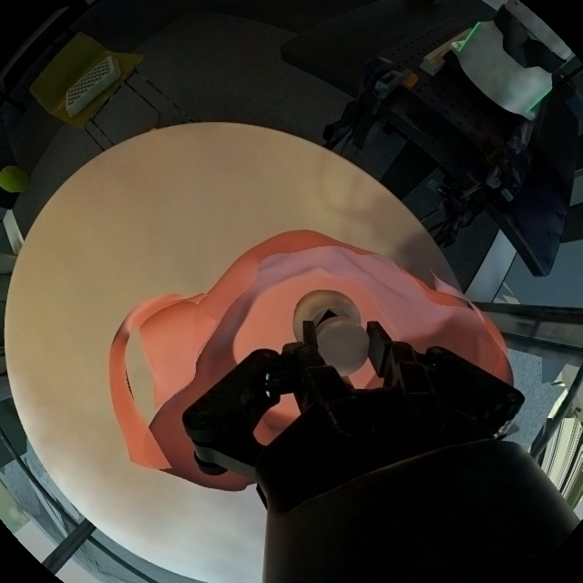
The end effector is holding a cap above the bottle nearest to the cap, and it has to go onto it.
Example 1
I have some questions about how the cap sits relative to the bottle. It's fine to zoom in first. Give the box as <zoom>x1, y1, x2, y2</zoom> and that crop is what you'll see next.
<zoom>260, 280, 370, 390</zoom>
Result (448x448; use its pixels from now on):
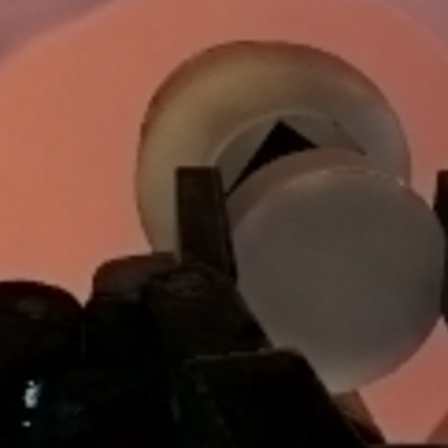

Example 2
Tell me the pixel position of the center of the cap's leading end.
(318, 260)

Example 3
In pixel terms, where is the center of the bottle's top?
(292, 203)

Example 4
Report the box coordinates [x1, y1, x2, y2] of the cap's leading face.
[203, 148, 426, 363]

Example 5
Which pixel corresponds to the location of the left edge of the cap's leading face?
(203, 265)

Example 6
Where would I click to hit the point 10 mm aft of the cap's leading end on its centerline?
(332, 282)

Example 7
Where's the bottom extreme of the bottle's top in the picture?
(291, 290)

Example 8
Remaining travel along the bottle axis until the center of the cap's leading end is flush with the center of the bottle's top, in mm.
Unclear from nearly end-on: roughly 0 to 15 mm. A look from the side would settle it.

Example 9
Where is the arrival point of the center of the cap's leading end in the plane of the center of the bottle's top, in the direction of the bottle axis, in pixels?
(312, 252)

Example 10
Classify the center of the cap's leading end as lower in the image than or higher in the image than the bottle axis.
Lower

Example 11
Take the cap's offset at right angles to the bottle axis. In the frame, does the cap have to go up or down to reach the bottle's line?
It has to go up in the frame.

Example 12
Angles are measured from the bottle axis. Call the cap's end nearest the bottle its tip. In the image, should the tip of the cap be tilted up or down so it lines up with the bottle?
down

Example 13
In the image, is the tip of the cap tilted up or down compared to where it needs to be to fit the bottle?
up
